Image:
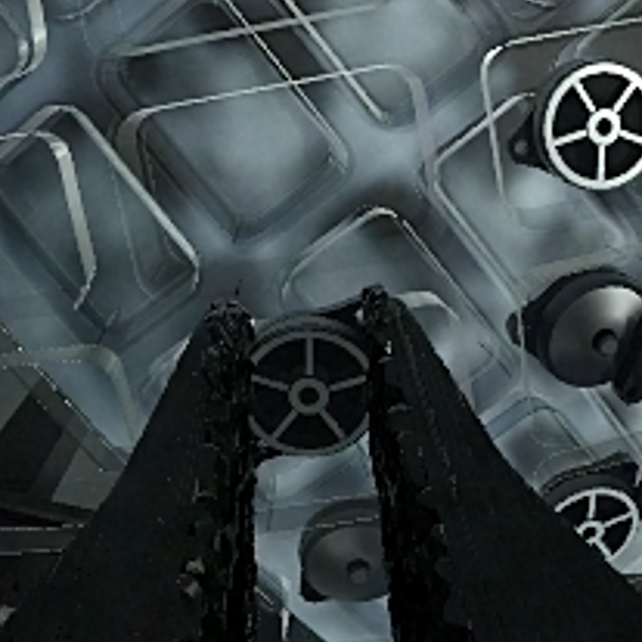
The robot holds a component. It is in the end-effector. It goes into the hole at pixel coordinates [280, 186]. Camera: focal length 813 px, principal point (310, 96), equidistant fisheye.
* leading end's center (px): (309, 377)
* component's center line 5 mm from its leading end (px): (308, 391)
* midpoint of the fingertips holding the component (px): (305, 328)
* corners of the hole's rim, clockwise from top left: (104, 115), (422, 55), (455, 252), (147, 306)
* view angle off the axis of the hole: 12 deg
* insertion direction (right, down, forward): [0.00, -0.09, 1.00]
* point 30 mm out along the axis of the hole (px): (269, 248)
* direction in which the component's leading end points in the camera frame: [0.00, -0.02, 1.00]

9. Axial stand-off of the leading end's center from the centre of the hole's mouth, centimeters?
Can't tell exactly when looking along the axis: about 0.00 to 1.20 cm. A side view would settle it.
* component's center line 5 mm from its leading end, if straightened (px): (309, 393)
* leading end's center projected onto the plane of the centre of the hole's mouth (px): (309, 364)

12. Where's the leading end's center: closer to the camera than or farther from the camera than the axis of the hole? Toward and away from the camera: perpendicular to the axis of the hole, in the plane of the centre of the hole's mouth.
farther

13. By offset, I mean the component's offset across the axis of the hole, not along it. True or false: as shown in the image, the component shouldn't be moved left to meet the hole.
False

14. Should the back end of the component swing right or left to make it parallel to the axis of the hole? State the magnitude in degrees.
0 deg
